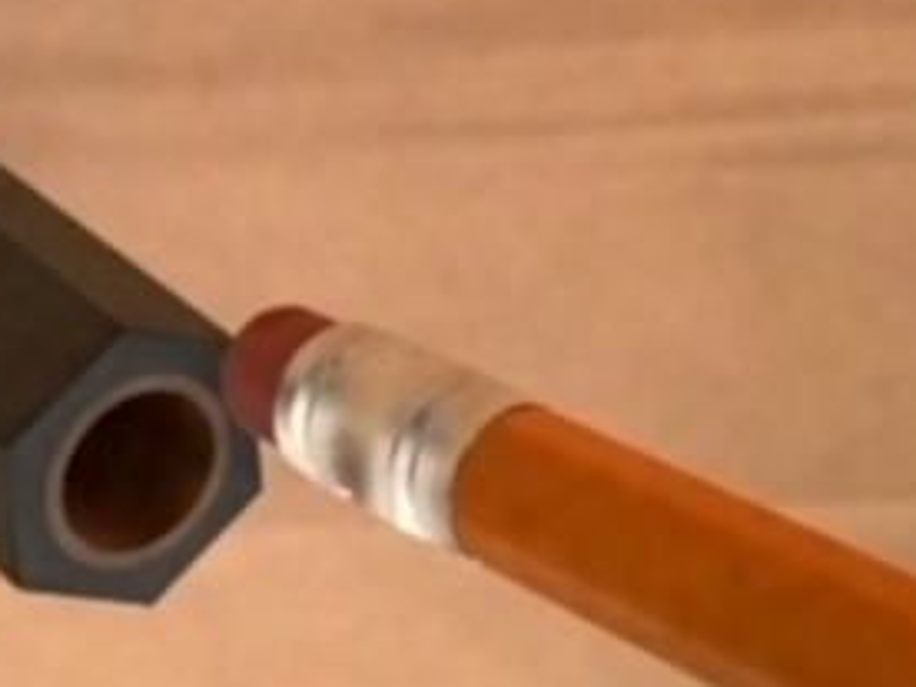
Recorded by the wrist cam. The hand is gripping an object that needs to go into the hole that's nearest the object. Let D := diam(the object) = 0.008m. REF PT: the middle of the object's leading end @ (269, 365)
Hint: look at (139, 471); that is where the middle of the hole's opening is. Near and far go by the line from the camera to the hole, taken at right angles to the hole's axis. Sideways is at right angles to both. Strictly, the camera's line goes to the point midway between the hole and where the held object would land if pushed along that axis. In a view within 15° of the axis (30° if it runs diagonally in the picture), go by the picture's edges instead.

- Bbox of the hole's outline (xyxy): [60, 389, 215, 553]
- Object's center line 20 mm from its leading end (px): (538, 497)
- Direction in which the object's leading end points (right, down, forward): [-0.62, -0.20, 0.76]
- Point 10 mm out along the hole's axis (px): (244, 560)
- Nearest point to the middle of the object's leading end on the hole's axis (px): (211, 532)
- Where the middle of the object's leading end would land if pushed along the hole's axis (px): (195, 310)
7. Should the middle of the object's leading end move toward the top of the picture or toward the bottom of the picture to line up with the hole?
Down
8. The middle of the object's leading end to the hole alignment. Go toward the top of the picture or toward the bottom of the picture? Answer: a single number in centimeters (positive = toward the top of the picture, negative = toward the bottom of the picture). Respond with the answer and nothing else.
-0.82
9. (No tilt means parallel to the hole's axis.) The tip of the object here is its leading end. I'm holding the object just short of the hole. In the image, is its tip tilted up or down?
Down
